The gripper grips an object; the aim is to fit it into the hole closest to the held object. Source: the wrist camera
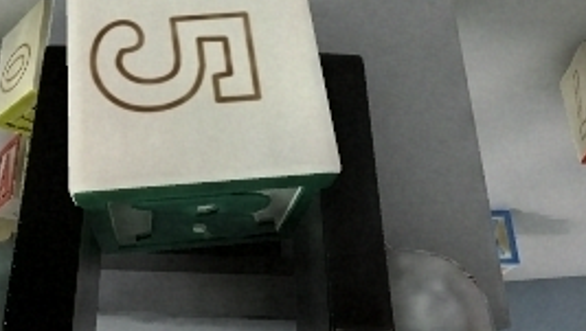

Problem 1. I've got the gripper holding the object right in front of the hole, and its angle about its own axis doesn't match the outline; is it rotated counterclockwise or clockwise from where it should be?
It's rotated 7° counterclockwise from where it should be.
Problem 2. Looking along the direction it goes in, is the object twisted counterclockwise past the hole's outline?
Yes.
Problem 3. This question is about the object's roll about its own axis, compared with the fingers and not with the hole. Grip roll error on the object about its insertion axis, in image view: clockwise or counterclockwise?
counterclockwise
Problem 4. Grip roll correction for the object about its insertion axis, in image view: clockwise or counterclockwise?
clockwise
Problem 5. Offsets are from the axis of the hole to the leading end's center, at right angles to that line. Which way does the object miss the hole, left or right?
left
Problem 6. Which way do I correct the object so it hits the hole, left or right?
right
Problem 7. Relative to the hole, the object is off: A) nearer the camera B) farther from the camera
A
